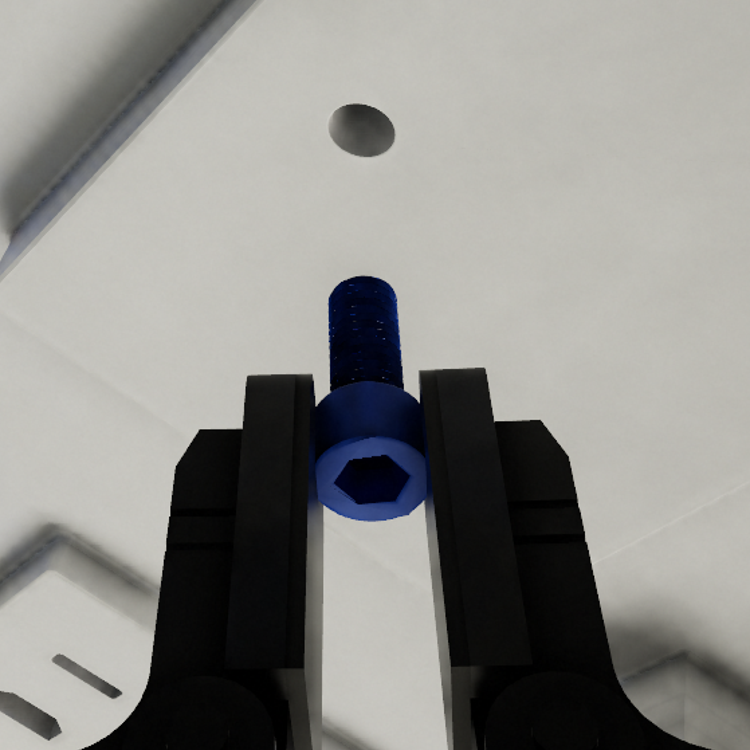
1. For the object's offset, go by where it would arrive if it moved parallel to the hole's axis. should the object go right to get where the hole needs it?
no
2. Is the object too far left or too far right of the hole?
right
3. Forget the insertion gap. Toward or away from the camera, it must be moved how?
Away from the camera
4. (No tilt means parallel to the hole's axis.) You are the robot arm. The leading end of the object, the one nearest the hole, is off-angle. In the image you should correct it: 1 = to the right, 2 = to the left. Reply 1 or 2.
1
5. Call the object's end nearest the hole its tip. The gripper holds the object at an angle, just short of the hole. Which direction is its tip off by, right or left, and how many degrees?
Left, 11.2 degrees
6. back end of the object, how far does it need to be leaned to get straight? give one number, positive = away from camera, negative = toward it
+7.9°
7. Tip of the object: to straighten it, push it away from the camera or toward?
Toward
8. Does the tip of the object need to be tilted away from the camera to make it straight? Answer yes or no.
no
